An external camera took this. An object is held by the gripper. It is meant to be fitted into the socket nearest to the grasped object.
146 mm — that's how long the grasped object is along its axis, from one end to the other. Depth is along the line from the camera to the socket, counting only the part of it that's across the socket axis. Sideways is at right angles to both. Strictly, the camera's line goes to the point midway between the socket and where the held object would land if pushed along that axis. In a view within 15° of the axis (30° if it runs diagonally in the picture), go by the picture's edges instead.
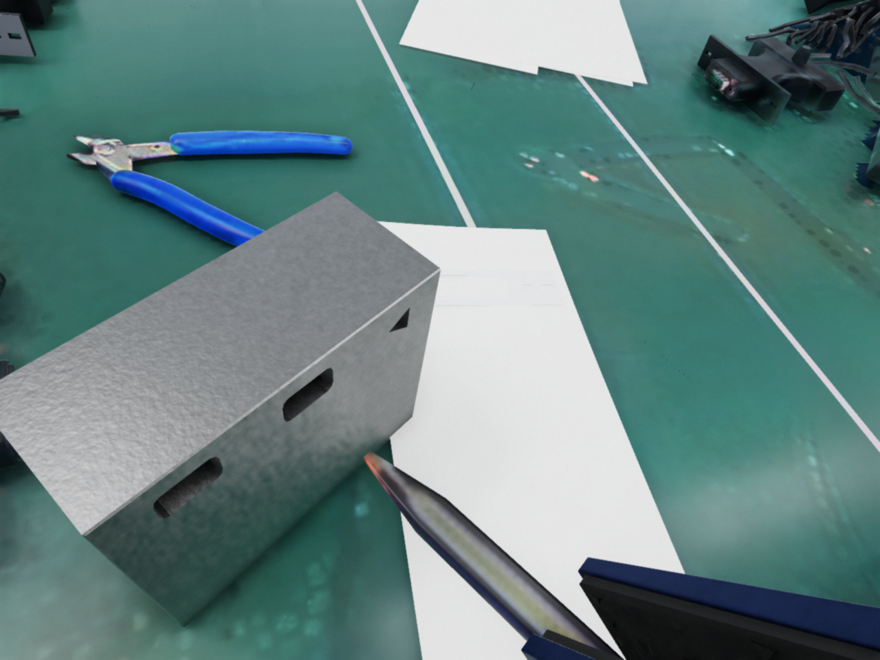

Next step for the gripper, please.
It's lined up and straight, so push it straight in.
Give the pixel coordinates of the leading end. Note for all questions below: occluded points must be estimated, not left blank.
(367, 454)
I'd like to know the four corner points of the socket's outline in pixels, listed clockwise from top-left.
(281, 403), (332, 364), (333, 386), (285, 424)
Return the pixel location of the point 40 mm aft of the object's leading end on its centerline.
(499, 579)
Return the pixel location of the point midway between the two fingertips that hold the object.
(593, 653)
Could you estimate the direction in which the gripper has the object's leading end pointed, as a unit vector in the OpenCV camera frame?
[-0.74, -0.59, 0.33]
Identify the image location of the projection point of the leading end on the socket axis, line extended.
(368, 450)
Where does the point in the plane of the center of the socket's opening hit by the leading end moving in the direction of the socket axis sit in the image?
(307, 399)
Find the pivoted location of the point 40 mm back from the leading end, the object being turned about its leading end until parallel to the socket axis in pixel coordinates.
(500, 578)
